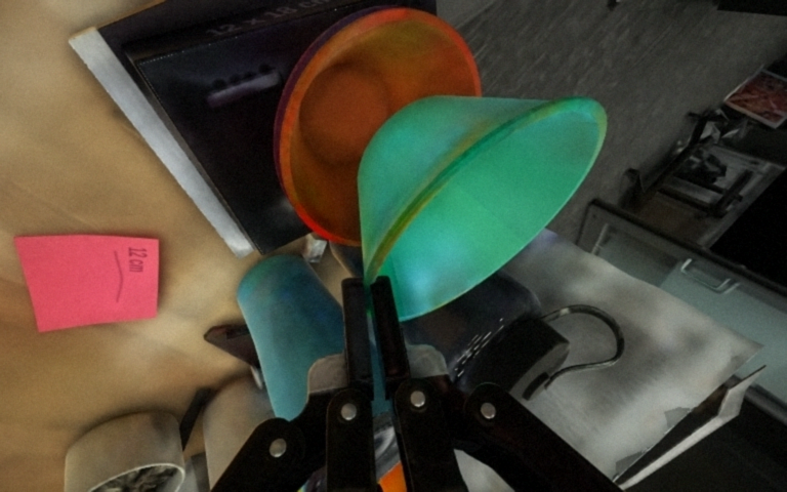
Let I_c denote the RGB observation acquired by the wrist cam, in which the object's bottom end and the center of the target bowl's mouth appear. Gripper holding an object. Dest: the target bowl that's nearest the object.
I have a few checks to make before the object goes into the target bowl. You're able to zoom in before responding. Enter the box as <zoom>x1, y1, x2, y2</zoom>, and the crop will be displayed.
<zoom>180, 0, 520, 340</zoom>
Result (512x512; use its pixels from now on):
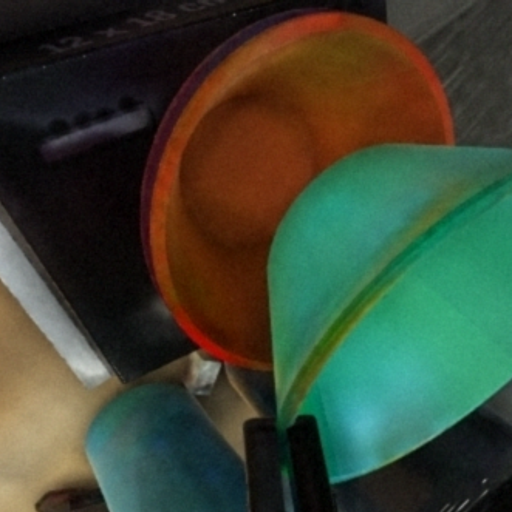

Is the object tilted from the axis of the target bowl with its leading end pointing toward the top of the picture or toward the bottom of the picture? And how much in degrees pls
Up, 11.4°

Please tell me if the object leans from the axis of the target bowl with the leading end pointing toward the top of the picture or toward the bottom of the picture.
Up

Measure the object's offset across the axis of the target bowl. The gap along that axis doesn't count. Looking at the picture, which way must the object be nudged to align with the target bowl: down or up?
Down

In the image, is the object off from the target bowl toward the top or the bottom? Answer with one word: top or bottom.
top

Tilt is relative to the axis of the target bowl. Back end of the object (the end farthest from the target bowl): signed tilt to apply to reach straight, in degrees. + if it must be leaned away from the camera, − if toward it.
-9.6°

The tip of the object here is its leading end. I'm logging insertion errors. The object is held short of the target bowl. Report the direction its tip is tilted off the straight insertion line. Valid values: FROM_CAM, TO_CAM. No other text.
TO_CAM
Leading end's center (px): [350, 233]
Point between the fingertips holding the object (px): [280, 436]
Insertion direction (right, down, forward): [-0.55, -0.54, 0.64]
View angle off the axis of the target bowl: 40.8°
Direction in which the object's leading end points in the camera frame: [-0.54, -0.71, 0.45]
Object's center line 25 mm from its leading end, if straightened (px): [399, 264]
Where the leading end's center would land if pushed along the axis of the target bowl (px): [327, 219]
